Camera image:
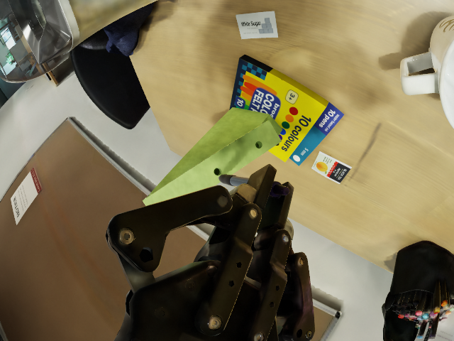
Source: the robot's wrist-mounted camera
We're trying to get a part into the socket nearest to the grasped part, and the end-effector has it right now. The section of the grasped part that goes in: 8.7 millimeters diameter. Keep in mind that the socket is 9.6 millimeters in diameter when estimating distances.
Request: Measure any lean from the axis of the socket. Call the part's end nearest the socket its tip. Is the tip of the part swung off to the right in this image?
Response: No.
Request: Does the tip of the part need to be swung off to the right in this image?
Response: Yes.
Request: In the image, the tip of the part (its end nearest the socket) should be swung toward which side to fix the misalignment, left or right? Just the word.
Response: right
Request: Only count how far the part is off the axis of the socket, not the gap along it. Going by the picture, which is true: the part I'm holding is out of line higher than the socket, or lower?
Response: lower
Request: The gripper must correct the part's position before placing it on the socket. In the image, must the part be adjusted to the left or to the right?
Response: To the left
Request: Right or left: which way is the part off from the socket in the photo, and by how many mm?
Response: Right, 2 mm
